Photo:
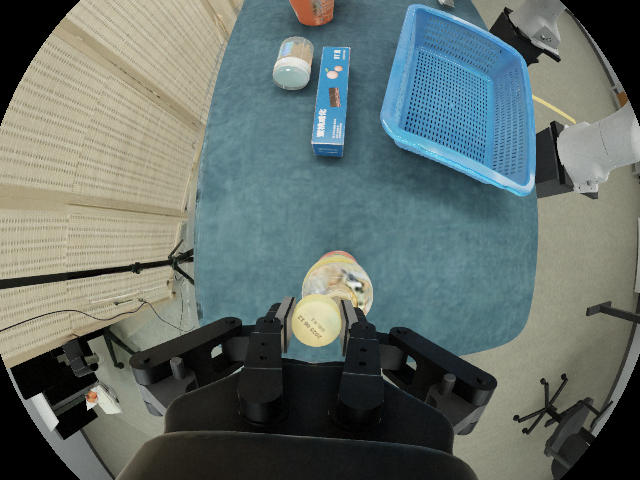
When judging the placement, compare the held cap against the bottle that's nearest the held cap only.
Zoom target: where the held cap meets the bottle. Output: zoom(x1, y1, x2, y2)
zoom(260, 250, 380, 370)
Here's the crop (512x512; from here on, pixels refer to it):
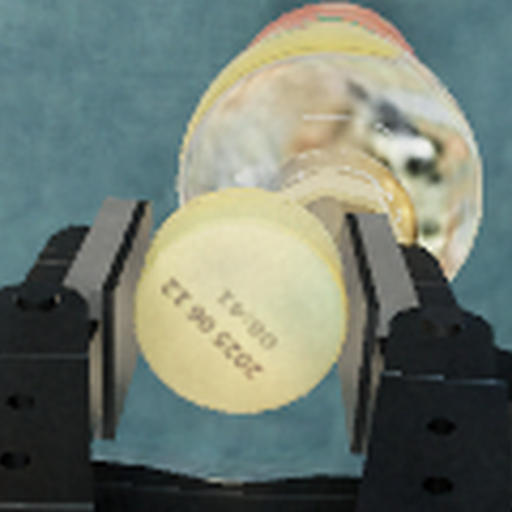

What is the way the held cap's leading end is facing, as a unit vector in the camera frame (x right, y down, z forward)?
[0.01, 0.00, 1.00]

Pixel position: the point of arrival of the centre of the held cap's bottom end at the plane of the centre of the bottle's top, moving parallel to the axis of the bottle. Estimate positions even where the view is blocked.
(251, 253)

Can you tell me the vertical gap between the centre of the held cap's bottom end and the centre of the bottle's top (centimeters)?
1.59 cm

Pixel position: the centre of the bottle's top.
(330, 258)

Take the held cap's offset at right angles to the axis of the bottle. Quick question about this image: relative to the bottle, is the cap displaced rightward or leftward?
It's displaced leftward.

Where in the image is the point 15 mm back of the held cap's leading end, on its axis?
(240, 317)

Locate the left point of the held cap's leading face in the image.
(143, 269)

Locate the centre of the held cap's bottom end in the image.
(242, 282)

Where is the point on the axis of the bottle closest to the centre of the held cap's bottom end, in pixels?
(329, 288)

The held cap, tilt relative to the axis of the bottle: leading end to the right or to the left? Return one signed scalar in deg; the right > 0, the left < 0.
-4

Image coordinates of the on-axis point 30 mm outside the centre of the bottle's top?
(329, 321)
